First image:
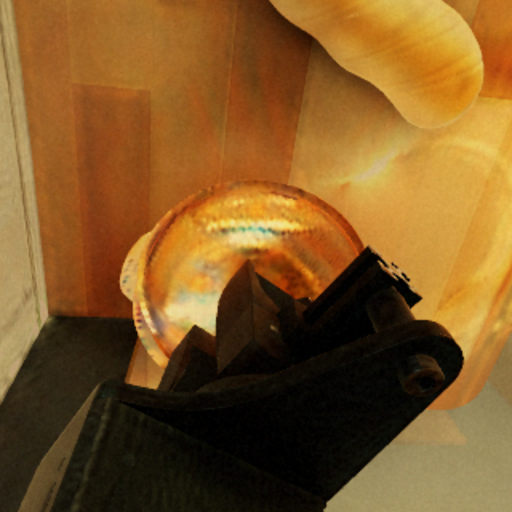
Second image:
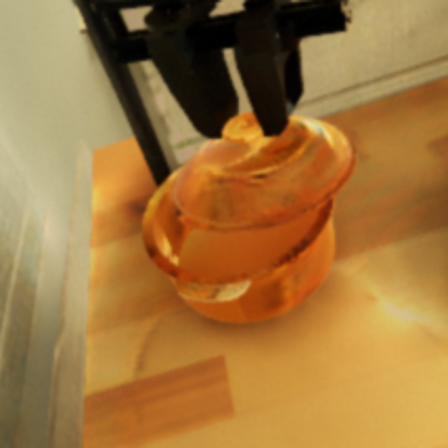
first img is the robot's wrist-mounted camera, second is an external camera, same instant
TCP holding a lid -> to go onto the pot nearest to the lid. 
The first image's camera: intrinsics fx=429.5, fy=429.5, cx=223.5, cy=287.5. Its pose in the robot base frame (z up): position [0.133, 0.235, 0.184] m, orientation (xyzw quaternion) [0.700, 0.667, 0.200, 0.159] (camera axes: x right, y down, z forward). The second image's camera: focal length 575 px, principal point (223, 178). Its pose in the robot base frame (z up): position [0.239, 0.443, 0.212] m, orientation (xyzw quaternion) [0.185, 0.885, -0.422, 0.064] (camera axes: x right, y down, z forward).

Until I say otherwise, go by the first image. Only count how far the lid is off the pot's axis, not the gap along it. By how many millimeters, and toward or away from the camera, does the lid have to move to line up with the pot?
15.1 mm away from the camera.
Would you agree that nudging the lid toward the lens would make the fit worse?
Yes
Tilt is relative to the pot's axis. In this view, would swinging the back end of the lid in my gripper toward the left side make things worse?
Yes
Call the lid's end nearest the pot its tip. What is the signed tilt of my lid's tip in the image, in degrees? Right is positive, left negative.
8°
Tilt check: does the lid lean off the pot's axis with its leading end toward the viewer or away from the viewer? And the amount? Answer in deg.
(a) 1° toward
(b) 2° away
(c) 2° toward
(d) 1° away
b
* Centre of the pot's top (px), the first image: (244, 311)
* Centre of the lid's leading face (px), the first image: (251, 294)
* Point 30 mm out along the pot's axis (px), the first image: (254, 357)
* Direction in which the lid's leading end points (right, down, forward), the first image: [0.08, -0.48, 0.87]
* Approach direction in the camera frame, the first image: [-0.07, -0.49, 0.87]
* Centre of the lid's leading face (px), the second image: (260, 170)
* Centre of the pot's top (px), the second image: (235, 204)
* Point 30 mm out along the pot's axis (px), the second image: (216, 154)
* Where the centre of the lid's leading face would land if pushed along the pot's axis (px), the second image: (267, 192)
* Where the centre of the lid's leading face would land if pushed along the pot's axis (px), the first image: (247, 277)
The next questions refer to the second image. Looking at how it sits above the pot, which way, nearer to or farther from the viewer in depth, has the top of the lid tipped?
Away from the viewer
